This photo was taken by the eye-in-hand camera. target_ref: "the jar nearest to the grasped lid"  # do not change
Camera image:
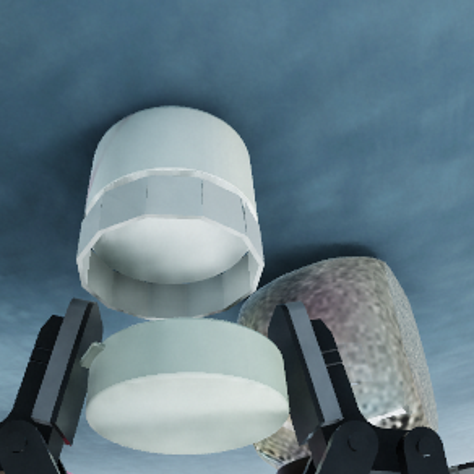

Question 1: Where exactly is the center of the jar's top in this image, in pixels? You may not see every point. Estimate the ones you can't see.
(169, 275)
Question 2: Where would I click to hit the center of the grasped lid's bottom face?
(186, 370)
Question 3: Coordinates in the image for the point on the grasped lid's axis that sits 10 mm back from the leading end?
(187, 402)
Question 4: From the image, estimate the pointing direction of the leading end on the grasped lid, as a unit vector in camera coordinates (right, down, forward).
[-0.05, -0.79, 0.61]
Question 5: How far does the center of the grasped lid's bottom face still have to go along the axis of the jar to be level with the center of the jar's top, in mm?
22.2 mm
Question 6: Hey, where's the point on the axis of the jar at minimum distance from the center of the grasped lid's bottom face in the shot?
(169, 348)
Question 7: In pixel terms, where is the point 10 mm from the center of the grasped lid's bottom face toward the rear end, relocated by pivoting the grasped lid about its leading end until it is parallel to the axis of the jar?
(187, 404)
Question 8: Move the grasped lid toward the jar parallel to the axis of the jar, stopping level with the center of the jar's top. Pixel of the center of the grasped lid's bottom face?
(185, 302)
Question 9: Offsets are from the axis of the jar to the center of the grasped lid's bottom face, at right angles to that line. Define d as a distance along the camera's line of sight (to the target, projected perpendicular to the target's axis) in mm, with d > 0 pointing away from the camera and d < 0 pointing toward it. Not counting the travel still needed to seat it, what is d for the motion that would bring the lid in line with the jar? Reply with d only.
-14.2
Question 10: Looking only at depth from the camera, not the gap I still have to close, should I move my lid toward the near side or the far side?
Toward the near side.
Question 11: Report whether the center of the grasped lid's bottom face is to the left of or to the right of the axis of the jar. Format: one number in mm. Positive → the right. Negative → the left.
4.4
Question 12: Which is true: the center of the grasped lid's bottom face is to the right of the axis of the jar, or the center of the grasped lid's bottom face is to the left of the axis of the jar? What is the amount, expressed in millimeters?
4.4 mm right
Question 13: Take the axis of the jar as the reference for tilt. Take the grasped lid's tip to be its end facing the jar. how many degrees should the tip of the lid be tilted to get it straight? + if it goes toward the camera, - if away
+5°
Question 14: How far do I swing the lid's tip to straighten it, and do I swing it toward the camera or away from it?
5°, toward the camera
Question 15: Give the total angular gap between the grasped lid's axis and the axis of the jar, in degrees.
5
